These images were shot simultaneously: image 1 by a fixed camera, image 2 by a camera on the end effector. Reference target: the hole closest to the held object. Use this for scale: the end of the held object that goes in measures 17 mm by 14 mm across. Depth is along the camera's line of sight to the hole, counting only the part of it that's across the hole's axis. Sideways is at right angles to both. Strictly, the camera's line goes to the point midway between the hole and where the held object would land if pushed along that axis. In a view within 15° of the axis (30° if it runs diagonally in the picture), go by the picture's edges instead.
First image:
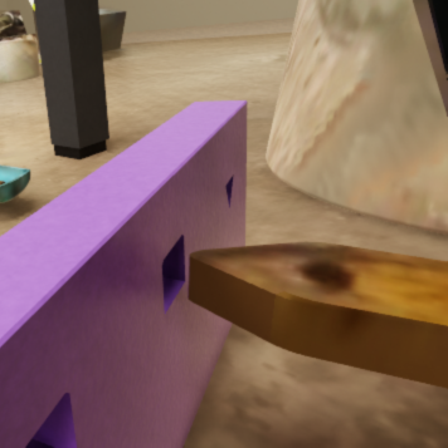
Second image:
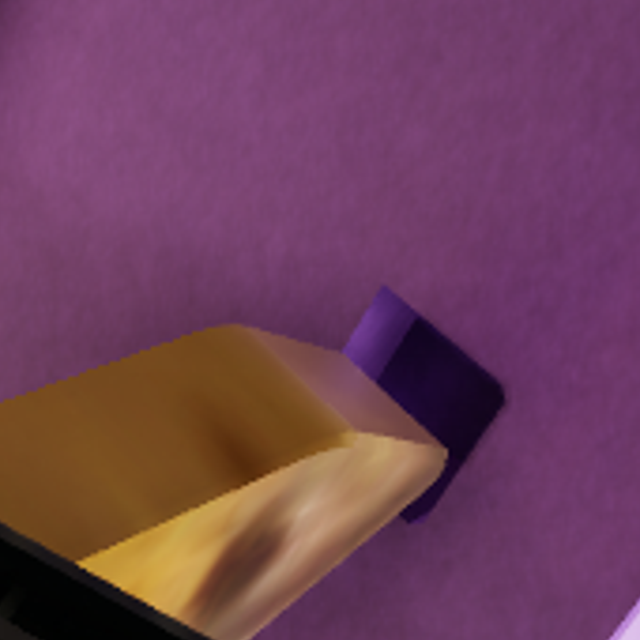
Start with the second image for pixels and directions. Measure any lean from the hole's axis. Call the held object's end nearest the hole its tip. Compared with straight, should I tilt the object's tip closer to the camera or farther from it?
Farther from the camera.
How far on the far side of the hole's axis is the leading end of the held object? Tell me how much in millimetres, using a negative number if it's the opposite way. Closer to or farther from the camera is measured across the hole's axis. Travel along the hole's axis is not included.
-2.6
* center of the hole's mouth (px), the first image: [174, 272]
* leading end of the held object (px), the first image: [188, 274]
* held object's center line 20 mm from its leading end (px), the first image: [272, 289]
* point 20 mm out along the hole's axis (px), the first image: [254, 284]
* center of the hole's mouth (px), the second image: [400, 408]
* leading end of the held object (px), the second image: [397, 412]
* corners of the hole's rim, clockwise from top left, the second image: [383, 283], [511, 392], [417, 532], [299, 422]
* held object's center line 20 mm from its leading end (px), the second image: [259, 476]
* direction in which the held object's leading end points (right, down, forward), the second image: [0.73, -0.13, 0.67]
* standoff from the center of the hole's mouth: 4.5 mm
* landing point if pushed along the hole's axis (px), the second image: [421, 399]
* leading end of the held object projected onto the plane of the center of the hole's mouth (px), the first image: [171, 272]
